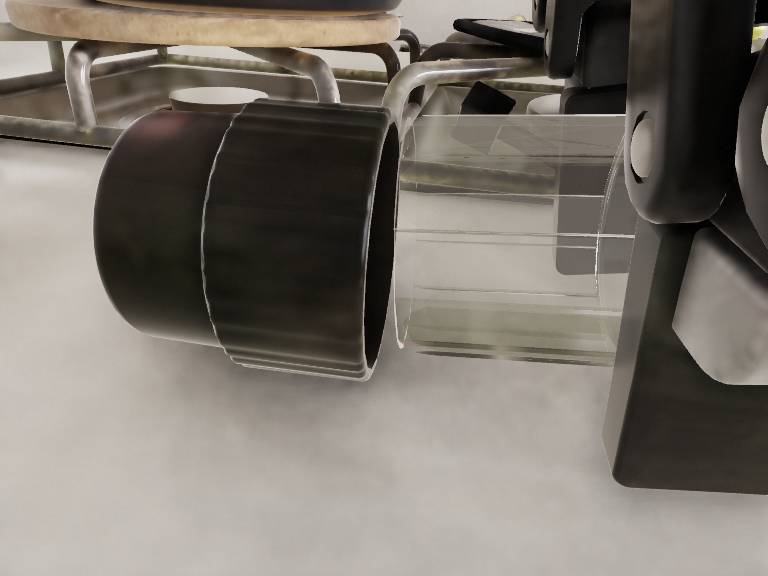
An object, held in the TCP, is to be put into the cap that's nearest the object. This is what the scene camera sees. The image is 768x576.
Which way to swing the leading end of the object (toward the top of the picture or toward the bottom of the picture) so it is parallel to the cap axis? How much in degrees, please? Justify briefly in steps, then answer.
Leading end at (406, 235)
30 mm back along its center line: (602, 242)
If it were straight, that would be at (599, 254)
The difference has a component of 11.8 px toward the top of the picture
At about 6.56 px/mm, that's 11.8 / 6.56 = 1.8 mm
Its tail end leans asin(1.8 / 30) = 3° that way, so its leading end points toward the bottom of the picture
Answer: Up, 3°
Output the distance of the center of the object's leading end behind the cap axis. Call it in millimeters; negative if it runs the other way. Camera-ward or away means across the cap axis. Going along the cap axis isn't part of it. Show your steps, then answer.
Leading end at (406, 235), cap at (384, 248)
Gap along the axis ≈ 3.5 mm
Pushed straight in, it lands at (385, 233)
Its miss has a component of 0.4 px toward the viewer
Scale that way ≈ 0.63 px/mm
Offset = 0.4 / 0.63 = 0.6 mm
Answer: -0.6
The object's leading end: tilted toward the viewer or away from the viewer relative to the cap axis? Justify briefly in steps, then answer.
If it were straight, the object would be seen about 87° from end-on
It's seen about 85° from end-on
Its tail end leans 87 - 85 = 2° toward the viewer, so its leading end points away from the viewer
Answer: Away
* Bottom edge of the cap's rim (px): (373, 365)
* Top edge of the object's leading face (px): (411, 117)
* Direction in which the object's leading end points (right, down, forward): [-0.99, -0.05, 0.13]
